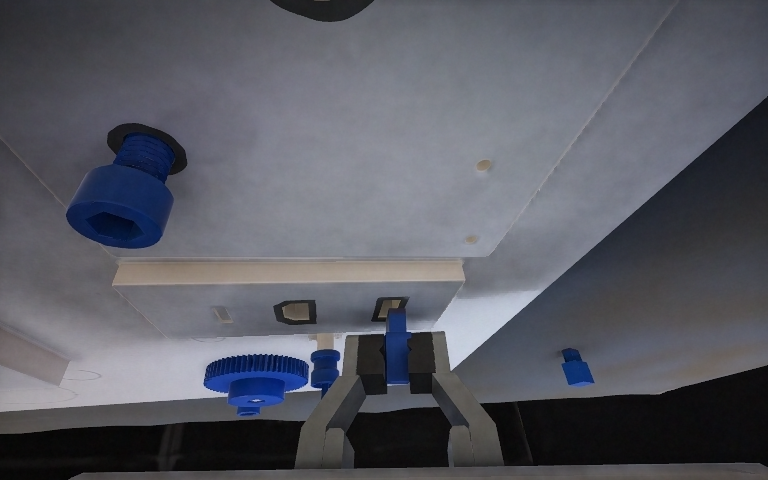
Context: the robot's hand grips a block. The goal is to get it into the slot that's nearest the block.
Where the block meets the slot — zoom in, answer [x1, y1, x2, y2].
[330, 250, 460, 380]
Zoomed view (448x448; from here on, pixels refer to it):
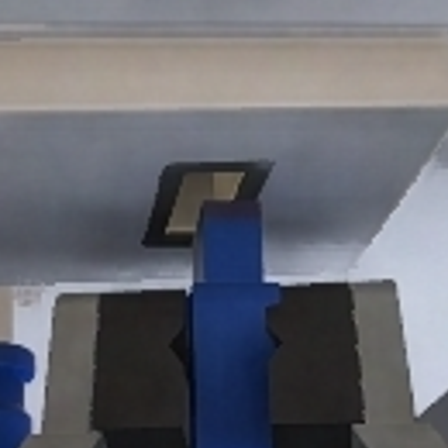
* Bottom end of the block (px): [223, 224]
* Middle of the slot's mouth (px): [203, 207]
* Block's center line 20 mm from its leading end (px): [230, 400]
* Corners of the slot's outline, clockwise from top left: [184, 172], [249, 171], [220, 237], [162, 239]
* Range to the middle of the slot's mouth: 14.3 cm
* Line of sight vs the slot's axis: 67.2°
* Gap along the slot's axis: 1.6 mm
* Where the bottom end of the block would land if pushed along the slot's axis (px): [222, 212]
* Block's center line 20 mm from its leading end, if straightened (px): [244, 395]
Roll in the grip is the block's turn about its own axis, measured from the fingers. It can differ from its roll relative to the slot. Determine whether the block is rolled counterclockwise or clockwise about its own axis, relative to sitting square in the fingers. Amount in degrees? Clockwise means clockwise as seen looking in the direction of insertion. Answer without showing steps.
Clockwise, 8.9°
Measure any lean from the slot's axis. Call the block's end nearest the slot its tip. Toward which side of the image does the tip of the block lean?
Right
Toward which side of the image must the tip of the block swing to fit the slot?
Left
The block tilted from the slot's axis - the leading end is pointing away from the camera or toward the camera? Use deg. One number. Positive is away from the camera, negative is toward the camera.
-5.2
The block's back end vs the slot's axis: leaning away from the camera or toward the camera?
Away
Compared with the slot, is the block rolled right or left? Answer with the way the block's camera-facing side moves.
Left
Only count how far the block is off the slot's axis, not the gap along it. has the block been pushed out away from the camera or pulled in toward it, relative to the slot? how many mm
pushed out away from the camera, 2.3 mm
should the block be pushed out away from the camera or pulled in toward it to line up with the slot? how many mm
pulled in toward the camera, 2.3 mm
